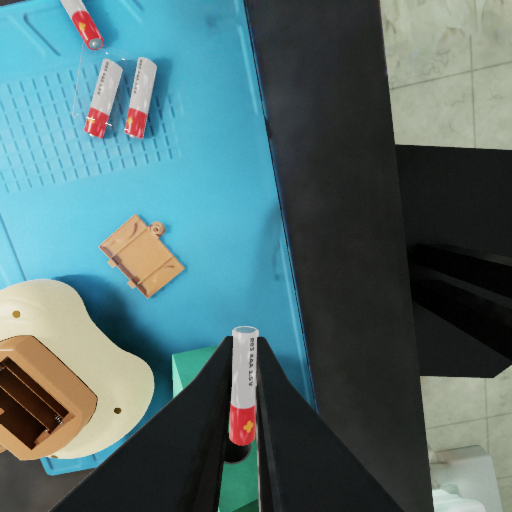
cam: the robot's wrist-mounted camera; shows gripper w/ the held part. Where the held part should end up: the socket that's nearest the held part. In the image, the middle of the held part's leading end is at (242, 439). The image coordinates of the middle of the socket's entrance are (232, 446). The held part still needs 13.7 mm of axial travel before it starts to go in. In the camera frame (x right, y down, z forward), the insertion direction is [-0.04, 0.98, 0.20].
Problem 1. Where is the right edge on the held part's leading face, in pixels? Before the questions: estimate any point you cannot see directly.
(254, 439)
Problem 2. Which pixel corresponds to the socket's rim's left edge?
(215, 446)
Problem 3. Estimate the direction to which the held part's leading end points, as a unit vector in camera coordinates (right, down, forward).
[-0.03, 1.00, 0.02]
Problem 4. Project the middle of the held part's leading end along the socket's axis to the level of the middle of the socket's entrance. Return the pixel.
(241, 467)
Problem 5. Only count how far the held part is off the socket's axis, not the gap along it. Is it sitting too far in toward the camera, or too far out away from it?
Too far in toward the camera
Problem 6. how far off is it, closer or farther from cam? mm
closer, 9.6 mm
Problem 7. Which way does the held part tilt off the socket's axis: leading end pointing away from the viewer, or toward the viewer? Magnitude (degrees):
Toward, 10.1°
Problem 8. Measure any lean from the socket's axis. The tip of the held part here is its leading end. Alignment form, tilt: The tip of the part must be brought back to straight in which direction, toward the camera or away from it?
The tip must be brought back 10.1° away from the camera.
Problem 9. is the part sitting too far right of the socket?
yes
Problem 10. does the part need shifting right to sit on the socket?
no
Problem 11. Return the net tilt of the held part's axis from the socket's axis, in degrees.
10.1°
